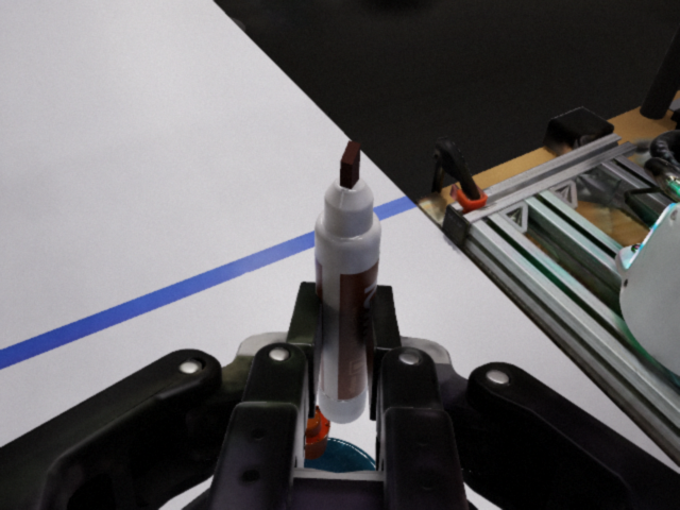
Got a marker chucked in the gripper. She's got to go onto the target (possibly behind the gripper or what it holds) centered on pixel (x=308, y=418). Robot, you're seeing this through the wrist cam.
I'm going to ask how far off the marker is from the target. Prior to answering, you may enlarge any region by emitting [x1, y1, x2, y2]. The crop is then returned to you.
[250, 310, 440, 500]
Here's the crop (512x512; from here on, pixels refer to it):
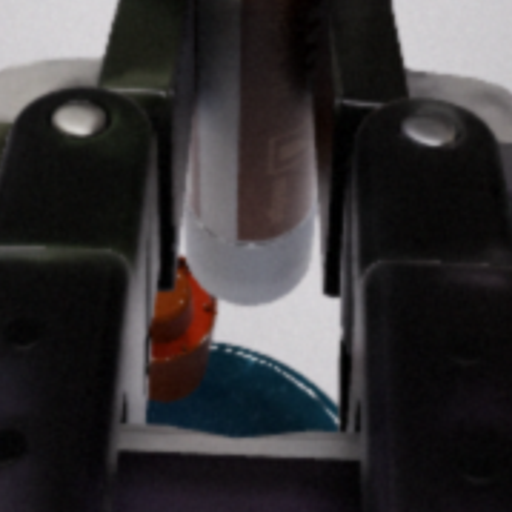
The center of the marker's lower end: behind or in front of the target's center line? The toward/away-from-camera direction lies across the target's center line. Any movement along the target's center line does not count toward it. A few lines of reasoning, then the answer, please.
Leading end at (248, 247), target at (158, 290)
Gap along the axis ≈ 30.7 mm
Pushed straight on, it lands at (248, 339)
Its miss has a component of 55.7 px toward the viewer
Scale that way ≈ 6.0 px/mm
Offset = 55.7 / 6.0 = 9.3 mm
Answer: In front
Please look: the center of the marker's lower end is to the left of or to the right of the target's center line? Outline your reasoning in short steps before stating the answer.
Leading end at (248, 247), target at (158, 290)
Gap along the axis ≈ 30.7 mm
Pushed straight on, it lands at (248, 339)
Its miss has a component of 87.1 px to the right
Scale that way ≈ 6.28 px/mm
Offset = 87.1 / 6.28 = 13.9 mm
Answer: Right
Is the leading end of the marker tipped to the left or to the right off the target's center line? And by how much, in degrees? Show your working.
Leading end at (248, 247)
50 mm back along its center line: (256, 30)
If it were straight, that would be at (248, 40)
The difference has a component of 8.7 px to the right
At about 8.65 px/mm, that's 8.7 / 8.65 = 1.0 mm
Its top leans asin(1.0 / 50) = 1° that way, so its leading end points to the left
Answer: 1° left
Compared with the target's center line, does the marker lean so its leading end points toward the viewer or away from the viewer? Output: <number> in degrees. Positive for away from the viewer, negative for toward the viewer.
-2
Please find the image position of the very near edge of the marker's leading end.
(253, 307)
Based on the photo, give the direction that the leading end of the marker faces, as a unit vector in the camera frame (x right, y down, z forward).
[-0.01, 0.70, 0.71]
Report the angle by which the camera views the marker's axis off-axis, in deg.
29
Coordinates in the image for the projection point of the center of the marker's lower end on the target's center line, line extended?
(148, 194)
